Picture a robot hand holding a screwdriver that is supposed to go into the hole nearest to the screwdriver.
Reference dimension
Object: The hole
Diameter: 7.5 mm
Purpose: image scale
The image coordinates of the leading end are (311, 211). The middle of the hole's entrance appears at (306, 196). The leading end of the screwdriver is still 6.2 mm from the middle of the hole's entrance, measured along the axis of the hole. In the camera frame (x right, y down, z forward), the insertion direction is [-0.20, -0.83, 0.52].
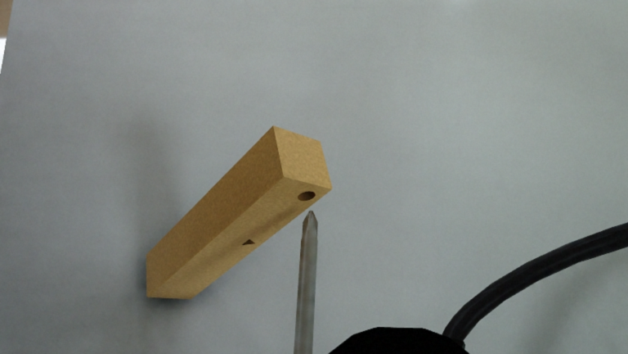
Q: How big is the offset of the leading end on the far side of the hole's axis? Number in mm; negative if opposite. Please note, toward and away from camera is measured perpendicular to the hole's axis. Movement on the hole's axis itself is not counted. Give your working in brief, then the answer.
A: Leading end at (311, 211), hole at (306, 196)
Gap along the axis ≈ 6.2 mm
Pushed straight in, it lands at (308, 198)
Its miss has a component of 2.4 px further from the camera
Scale that way ≈ 1.19 px/mm
Offset = 2.4 / 1.19 = 2.0 mm
So: +2.0

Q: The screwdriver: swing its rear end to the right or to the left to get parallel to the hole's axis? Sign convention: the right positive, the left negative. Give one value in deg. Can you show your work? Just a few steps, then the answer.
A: Leading end at (311, 211)
50 mm back along its center line: (303, 339)
If it were straight, that would be at (339, 335)
The difference has a component of 35.7 px to the left
At about 2.85 px/mm, that's 35.7 / 2.85 = 12.5 mm
Its rear end leans asin(12.5 / 50) = 14° that way, so its leading end points to the right
So: +14
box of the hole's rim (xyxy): [297, 191, 315, 200]
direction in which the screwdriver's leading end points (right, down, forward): [0.05, -0.86, 0.50]
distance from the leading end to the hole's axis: 2.0 mm
